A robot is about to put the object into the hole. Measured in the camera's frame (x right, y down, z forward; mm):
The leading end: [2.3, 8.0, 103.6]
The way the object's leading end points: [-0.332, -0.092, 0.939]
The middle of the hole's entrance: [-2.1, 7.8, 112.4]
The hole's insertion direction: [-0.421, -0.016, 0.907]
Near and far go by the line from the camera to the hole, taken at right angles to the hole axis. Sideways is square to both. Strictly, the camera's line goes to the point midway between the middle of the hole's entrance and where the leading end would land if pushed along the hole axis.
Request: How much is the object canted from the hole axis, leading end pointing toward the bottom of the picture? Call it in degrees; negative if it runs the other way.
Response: -5.3

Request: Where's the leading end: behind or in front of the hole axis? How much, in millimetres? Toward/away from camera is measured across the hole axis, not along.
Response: Behind, 0.3 mm

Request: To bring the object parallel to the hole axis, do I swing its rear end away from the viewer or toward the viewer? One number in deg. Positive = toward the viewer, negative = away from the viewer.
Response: -4.4
